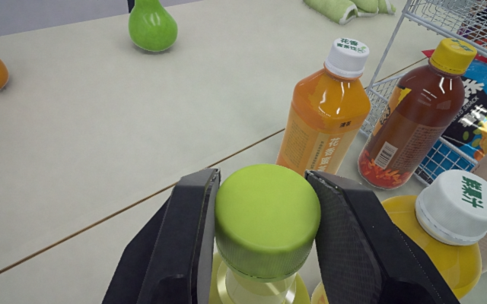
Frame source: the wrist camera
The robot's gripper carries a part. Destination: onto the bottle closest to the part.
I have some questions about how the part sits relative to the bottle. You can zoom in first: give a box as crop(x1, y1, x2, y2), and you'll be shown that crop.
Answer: crop(150, 134, 320, 304)
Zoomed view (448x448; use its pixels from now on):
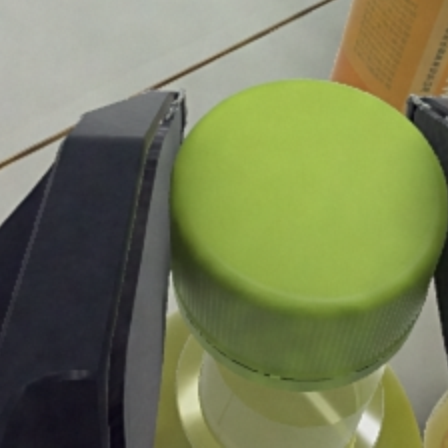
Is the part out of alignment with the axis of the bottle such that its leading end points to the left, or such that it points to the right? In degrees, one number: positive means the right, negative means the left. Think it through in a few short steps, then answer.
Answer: Leading end at (297, 267)
10 mm back along its center line: (303, 221)
If it were straight, that would be at (311, 220)
The difference has a component of 6.8 px to the left
At about 9.27 px/mm, that's 6.8 / 9.27 = 0.7 mm
Its top leans asin(0.7 / 10) = 4° that way, so its leading end points to the right
Answer: +4
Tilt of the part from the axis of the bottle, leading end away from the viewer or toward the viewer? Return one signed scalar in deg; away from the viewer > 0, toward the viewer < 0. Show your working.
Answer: If it were straight, the part would be seen about 32° from end-on
It's seen about 29° from end-on
Its top leans 32 - 29 = 3° toward the viewer, so its leading end points away from the viewer
Answer: +3
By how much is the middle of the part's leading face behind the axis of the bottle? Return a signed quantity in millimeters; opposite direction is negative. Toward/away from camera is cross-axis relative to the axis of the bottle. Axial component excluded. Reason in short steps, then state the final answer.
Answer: Leading end at (297, 267), bottle at (298, 336)
Gap along the axis ≈ 20.2 mm
Pushed straight on, it lands at (273, 345)
Its miss has a component of 17.5 px toward the viewer
Scale that way ≈ 6.91 px/mm
Offset = 17.5 / 6.91 = 2.5 mm
Answer: -2.5
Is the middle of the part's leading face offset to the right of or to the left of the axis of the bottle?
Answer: left
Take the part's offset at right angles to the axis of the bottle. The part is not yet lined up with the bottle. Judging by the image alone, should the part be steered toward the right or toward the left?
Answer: Toward the right
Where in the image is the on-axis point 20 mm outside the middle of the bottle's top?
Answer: (325, 259)
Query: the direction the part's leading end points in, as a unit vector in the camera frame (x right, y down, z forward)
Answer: [-0.03, 0.69, 0.72]
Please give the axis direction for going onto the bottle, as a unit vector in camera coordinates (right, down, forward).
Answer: [-0.11, 0.70, 0.71]
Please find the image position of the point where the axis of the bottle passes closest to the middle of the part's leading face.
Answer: (325, 258)
